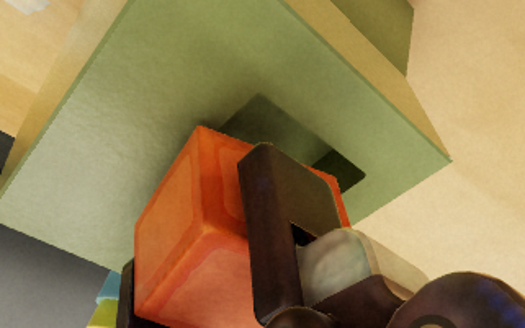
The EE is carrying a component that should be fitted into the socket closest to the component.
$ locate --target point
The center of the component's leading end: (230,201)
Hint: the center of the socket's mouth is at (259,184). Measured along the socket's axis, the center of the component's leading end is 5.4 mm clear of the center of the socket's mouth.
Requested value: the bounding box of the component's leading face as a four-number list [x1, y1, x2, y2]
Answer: [133, 121, 336, 257]

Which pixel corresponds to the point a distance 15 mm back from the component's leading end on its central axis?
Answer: (235,249)

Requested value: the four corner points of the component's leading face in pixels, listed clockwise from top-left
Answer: (195,121), (336,175), (255,257), (133,224)

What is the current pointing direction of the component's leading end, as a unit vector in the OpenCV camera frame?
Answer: [-0.05, -0.78, 0.62]

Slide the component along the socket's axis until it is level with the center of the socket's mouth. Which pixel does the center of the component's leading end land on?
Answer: (229,186)

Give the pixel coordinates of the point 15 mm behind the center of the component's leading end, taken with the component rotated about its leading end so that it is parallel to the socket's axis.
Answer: (234,247)

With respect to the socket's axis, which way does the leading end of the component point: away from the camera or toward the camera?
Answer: toward

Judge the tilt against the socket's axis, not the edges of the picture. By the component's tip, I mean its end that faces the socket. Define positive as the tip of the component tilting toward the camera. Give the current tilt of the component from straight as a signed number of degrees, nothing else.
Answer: 3

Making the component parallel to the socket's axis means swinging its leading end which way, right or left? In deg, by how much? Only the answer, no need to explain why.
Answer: right, 1°

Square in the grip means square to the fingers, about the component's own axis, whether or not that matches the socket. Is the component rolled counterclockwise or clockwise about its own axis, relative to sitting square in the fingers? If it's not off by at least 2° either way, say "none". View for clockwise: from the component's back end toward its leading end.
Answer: counterclockwise

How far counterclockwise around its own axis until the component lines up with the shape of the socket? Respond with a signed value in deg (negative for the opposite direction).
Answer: -12

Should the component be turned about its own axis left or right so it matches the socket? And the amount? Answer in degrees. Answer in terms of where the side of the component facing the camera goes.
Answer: right, 12°

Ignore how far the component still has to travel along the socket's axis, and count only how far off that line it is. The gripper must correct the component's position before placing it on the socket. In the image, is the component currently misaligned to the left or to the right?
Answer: To the left

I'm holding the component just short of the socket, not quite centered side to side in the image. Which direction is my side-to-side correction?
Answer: Rightward.

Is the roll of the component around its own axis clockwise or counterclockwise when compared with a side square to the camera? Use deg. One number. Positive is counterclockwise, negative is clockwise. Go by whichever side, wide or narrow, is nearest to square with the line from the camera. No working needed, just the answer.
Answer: -33
